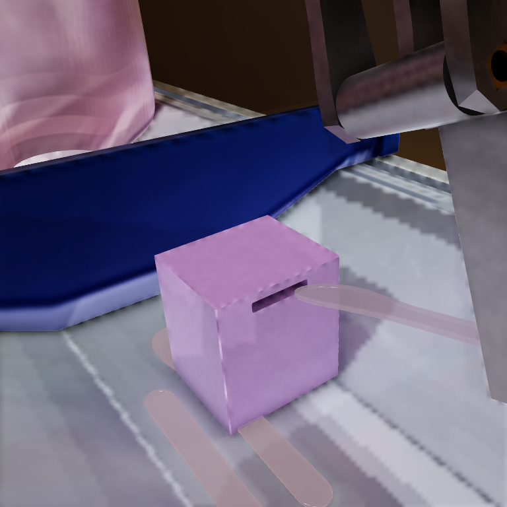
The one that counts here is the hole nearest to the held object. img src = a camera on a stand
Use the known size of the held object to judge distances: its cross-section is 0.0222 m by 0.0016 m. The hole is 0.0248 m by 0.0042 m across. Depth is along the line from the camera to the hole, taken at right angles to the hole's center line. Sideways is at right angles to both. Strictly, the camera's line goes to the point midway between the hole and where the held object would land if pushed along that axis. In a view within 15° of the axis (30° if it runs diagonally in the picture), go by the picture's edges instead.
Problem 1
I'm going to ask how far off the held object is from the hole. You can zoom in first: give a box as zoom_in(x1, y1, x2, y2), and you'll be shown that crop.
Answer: zoom_in(197, 170, 507, 480)
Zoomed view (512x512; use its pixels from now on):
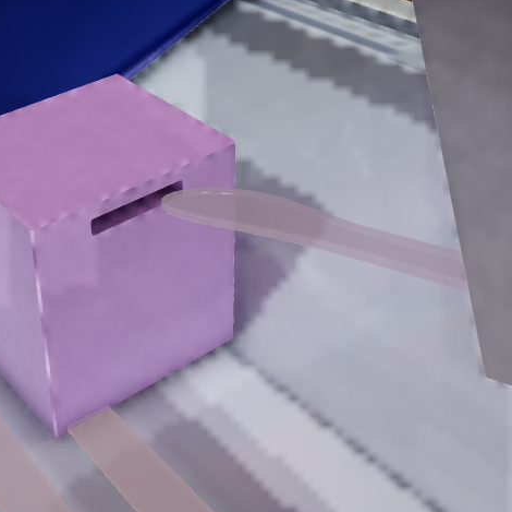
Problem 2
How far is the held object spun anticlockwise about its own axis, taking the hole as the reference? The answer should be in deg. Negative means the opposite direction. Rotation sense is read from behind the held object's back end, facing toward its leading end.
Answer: -12
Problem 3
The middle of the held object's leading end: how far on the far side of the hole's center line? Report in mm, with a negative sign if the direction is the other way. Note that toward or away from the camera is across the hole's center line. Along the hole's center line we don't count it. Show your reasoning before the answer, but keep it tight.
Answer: Leading end at (181, 193), hole at (138, 207)
Gap along the axis ≈ 6.4 mm
Pushed straight in, it lands at (162, 181)
Its miss has a component of 5.3 px further from the camera
Scale that way ≈ 3.11 px/mm
Offset = 5.3 / 3.11 = 1.7 mm
So: 1.7
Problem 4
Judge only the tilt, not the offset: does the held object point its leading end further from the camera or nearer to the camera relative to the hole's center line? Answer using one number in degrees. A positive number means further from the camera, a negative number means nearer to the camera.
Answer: 15
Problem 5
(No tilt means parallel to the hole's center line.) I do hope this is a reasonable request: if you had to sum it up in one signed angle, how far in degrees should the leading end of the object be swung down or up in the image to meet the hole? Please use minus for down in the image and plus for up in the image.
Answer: +10°
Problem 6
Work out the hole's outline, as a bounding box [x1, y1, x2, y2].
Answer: [90, 179, 182, 236]
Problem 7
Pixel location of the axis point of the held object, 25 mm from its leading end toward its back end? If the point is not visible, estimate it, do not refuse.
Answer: (254, 213)
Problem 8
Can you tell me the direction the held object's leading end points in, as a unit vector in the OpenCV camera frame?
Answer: [-0.48, -0.10, 0.87]
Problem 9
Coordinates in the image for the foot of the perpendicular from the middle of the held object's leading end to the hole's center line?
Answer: (156, 220)
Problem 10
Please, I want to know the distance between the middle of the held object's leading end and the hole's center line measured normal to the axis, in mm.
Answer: 8.0
